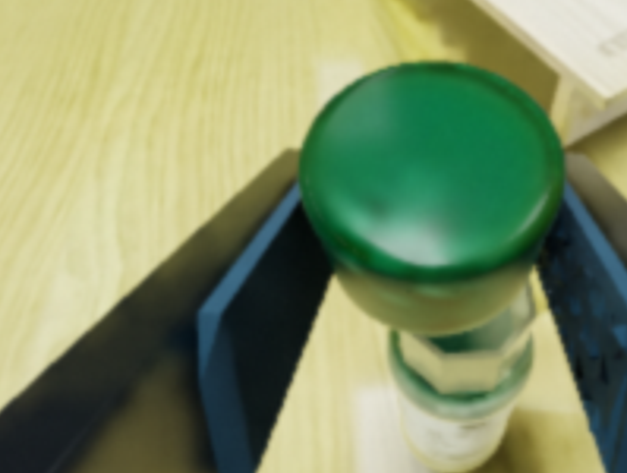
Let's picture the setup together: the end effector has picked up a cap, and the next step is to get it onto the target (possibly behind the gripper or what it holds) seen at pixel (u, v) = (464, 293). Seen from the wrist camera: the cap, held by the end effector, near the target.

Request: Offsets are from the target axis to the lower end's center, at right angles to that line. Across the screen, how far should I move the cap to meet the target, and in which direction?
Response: 6.3 mm to the right

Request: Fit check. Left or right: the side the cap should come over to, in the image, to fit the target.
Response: Right

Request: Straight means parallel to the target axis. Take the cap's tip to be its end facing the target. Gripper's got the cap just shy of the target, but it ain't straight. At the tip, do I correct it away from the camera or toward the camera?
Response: Toward
